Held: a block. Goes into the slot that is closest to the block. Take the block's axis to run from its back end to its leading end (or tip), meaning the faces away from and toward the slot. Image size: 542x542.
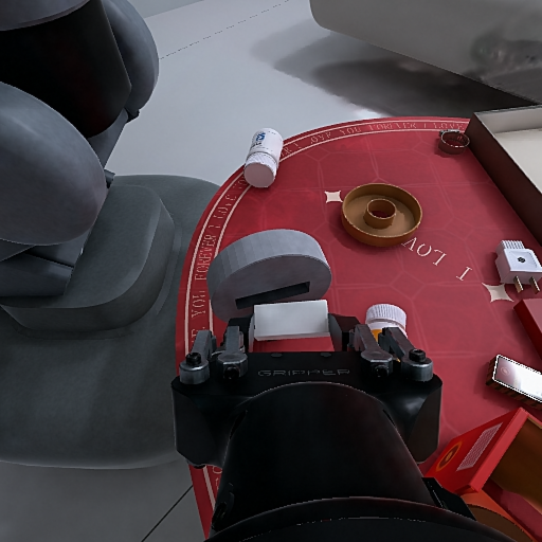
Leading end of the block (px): (290, 304)
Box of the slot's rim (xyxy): [234, 280, 310, 310]
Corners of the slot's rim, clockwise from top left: (234, 299), (310, 280), (309, 292), (237, 310)
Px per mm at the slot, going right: 1.4
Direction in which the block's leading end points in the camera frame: [-0.01, -0.91, 0.42]
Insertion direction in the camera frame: [-0.25, -0.78, 0.57]
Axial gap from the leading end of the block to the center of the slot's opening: 10 mm
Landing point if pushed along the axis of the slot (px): (286, 292)
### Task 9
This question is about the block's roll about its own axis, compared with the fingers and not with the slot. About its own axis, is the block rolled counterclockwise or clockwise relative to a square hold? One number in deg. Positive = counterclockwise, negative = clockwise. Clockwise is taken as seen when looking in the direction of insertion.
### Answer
+10
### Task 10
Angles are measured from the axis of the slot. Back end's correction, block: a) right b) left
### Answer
a
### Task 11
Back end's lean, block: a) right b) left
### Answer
b
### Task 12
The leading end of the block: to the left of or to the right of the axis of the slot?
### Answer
Right
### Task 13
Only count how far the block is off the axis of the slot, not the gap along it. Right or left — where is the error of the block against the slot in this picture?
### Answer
Right
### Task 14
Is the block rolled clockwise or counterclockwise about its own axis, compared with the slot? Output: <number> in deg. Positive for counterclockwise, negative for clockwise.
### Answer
+10
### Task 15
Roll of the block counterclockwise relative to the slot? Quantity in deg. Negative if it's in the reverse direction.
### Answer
+10
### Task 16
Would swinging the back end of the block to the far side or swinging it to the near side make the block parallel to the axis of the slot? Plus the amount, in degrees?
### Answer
Near side, 8 deg
